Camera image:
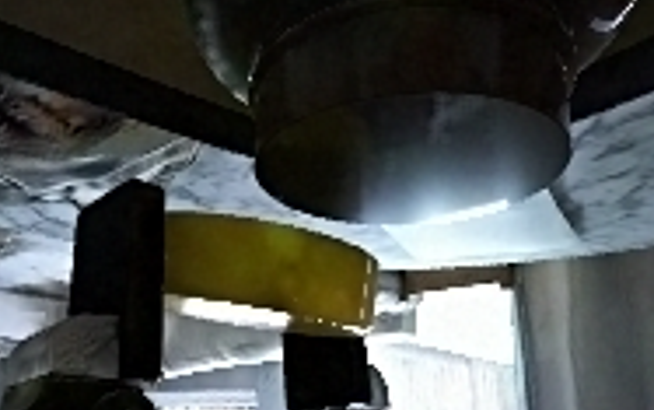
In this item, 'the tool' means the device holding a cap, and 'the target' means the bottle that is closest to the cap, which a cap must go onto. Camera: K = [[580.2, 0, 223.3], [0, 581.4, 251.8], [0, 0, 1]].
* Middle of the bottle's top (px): (401, 176)
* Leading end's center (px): (247, 248)
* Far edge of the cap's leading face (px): (259, 272)
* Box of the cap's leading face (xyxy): [119, 209, 379, 277]
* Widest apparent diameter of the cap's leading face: 263 px
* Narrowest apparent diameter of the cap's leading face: 53 px
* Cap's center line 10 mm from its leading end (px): (240, 293)
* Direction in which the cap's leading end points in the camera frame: [0.17, -0.97, 0.19]
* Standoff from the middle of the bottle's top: 4 mm
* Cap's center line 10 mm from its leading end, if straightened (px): (244, 293)
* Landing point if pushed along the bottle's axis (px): (248, 230)
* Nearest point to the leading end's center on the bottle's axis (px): (402, 200)
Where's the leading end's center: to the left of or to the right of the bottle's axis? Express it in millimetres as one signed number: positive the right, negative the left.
-29
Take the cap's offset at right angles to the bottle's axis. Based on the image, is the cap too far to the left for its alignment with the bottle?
Yes
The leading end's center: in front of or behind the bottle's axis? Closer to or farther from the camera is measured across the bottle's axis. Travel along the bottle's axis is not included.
Behind
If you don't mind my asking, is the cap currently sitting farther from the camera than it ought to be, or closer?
farther
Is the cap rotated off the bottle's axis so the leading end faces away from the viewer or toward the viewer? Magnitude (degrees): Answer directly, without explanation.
Toward, 5°
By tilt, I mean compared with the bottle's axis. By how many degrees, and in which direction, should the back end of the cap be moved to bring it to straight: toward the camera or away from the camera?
5°, toward the camera
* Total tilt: 8°
